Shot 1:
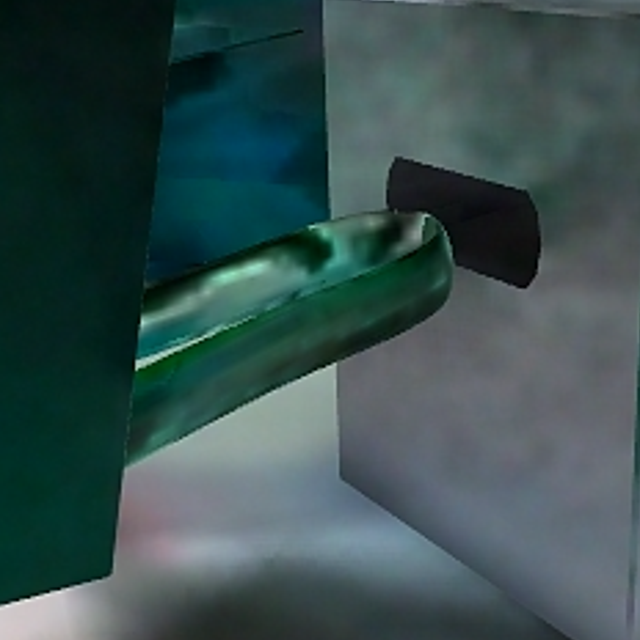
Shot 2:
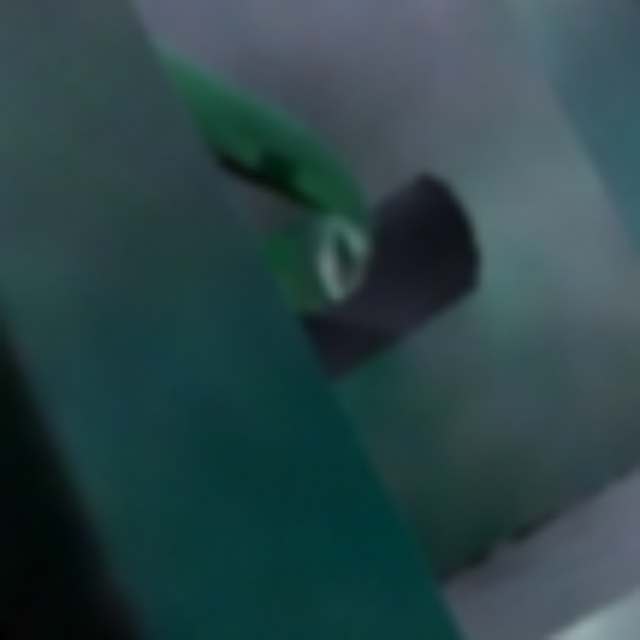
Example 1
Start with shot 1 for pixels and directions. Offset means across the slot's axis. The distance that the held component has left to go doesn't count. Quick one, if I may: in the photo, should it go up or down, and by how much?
Up, 2.1 mm
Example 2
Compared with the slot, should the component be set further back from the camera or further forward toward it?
Further forward
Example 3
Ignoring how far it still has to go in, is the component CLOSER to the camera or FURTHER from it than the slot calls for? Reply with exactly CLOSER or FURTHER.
FURTHER
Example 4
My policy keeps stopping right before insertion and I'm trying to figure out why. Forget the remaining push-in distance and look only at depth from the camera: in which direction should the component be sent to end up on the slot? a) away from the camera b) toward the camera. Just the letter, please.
b
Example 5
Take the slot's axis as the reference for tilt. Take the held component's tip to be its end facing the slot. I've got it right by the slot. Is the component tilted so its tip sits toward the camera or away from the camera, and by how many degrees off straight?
Tip toward the camera, 3°
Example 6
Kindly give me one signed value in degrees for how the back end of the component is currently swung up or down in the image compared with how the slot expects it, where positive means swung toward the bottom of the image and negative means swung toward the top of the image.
+4°
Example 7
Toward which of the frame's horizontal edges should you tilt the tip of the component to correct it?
Toward the bottom edge
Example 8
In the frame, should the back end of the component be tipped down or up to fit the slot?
up
